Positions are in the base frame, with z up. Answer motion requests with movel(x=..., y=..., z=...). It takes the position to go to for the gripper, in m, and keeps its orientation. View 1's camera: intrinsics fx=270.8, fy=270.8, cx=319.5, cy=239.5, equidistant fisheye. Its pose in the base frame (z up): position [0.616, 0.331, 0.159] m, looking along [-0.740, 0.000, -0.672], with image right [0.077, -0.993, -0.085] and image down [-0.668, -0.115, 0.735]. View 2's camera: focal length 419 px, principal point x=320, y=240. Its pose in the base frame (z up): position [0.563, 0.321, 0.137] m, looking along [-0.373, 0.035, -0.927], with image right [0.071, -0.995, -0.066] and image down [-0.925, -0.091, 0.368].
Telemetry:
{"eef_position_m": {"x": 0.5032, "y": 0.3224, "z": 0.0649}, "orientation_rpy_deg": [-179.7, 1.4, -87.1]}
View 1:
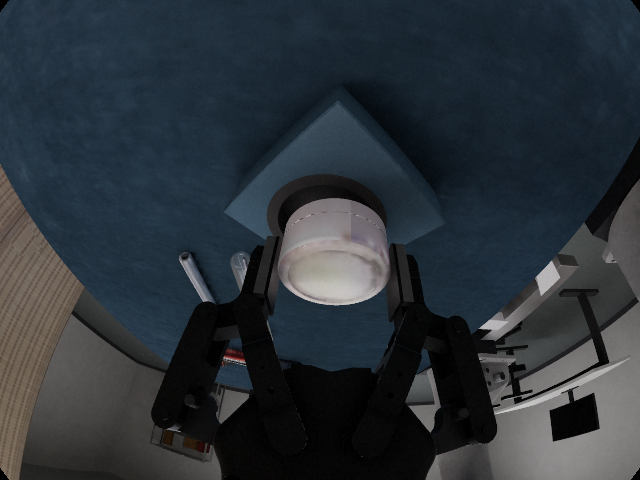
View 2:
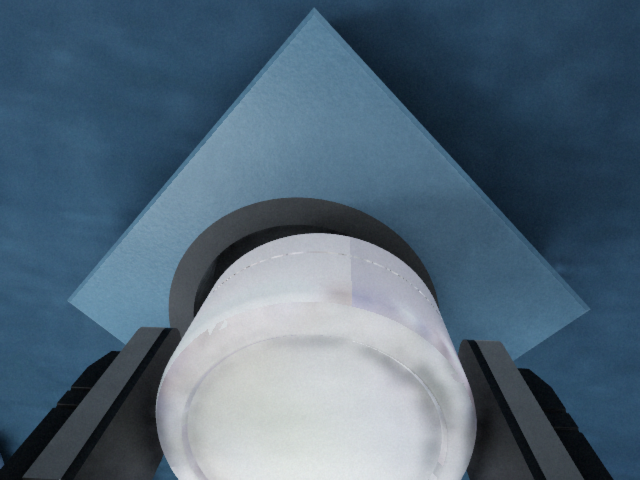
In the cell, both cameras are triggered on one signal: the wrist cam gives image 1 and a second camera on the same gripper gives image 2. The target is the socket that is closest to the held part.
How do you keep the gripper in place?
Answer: movel(x=0.5032, y=0.3224, z=0.0649)

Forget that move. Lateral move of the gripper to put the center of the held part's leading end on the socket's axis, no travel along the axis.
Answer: movel(x=0.4967, y=0.3284, z=0.0649)
